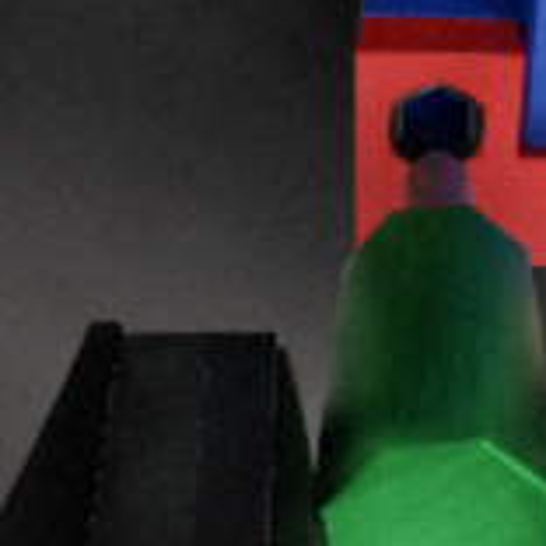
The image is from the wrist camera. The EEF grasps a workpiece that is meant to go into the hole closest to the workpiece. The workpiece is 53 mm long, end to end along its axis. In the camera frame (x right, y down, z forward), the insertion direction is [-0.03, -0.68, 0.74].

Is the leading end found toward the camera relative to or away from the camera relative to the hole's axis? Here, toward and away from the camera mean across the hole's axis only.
Away
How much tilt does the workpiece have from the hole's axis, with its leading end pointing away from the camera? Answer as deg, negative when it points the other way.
+5
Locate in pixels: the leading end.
(437, 162)
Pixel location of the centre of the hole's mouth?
(436, 128)
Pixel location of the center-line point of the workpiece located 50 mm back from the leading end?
(441, 505)
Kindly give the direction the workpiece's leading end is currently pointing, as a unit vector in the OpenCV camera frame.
[-0.03, -0.60, 0.80]
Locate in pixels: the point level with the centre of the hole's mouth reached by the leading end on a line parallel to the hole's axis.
(437, 147)
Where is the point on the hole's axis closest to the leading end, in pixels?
(436, 142)
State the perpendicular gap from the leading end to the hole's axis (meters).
0.0021 m
